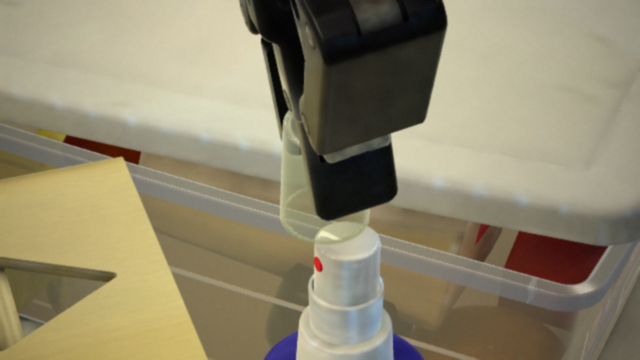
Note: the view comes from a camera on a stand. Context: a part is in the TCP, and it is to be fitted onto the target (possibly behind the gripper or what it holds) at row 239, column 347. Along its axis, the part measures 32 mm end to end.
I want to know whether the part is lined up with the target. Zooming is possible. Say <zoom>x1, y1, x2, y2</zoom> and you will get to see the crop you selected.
<zoom>250, 120, 450, 320</zoom>
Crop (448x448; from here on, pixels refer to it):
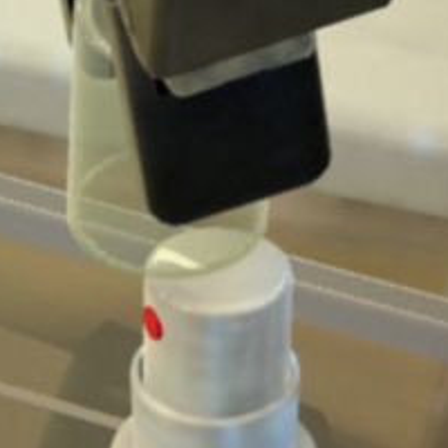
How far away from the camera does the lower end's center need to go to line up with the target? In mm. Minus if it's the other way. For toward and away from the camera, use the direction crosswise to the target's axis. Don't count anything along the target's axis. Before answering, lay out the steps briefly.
Lower end at (167, 213), target at (218, 267)
Gap along the axis ≈ 12.5 mm
Pushed straight on, it lands at (167, 295)
Its miss has a component of 27.6 px toward the camera
Scale that way ≈ 5.14 px/mm
Offset = 27.6 / 5.14 = 5.4 mm
=> 5.4
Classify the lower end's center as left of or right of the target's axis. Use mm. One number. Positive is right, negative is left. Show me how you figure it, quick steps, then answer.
Lower end at (167, 213), target at (218, 267)
Gap along the axis ≈ 12.5 mm
Pushed straight on, it lands at (167, 295)
Its miss has a component of 51.5 px left
Scale that way ≈ 8.2 px/mm
Offset = 51.5 / 8.2 = 6.3 mm
=> -6.3
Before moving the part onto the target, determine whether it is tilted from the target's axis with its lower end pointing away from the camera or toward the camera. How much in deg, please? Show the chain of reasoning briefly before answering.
If it were straight, the part would be seen about 52° from end-on
It's seen about 48° from end-on
Its top leans 52 - 48 = 4° toward the camera, so its lower end points away from the camera
=> away, 4°
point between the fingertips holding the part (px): (203, 111)
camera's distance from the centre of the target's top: 50.4 cm
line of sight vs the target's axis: 51°
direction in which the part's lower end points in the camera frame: [-0.02, 0.76, 0.65]
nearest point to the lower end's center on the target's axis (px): (219, 186)
